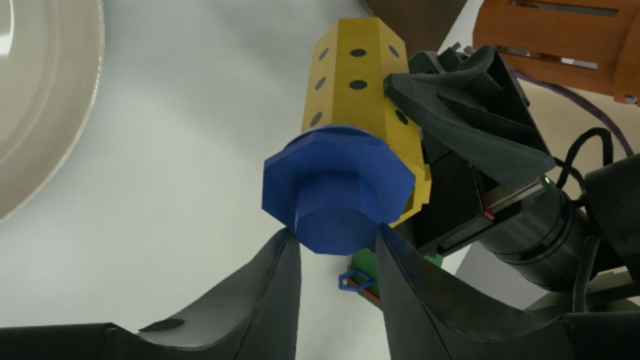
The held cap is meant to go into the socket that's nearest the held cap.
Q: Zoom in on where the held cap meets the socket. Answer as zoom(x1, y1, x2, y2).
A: zoom(170, 10, 470, 310)
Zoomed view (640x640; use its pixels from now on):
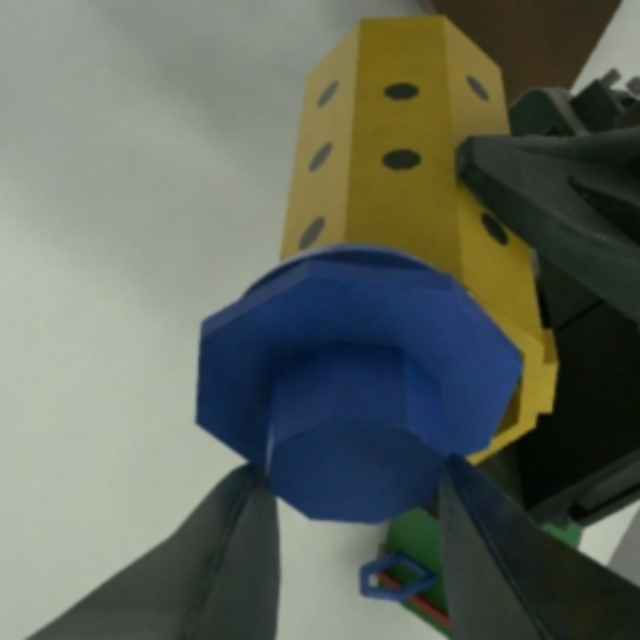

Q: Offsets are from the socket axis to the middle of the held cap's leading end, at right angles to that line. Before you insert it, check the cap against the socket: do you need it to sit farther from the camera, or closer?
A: Farther

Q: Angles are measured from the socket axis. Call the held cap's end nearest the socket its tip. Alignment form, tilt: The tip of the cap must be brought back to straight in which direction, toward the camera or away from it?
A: The tip must be brought back 5.0° away from the camera.

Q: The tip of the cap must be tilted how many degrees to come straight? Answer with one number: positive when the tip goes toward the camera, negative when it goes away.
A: -5.0°

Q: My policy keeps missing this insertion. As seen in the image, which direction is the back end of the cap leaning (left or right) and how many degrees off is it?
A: Right, 3.2 degrees
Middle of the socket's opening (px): (403, 391)
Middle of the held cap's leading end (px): (351, 325)
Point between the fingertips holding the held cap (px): (350, 438)
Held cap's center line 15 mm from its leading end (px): (353, 398)
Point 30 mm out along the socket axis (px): (403, 533)
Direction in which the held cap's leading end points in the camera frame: [0.00, -0.75, 0.67]
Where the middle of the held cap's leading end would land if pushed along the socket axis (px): (352, 312)
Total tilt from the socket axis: 5.9 degrees
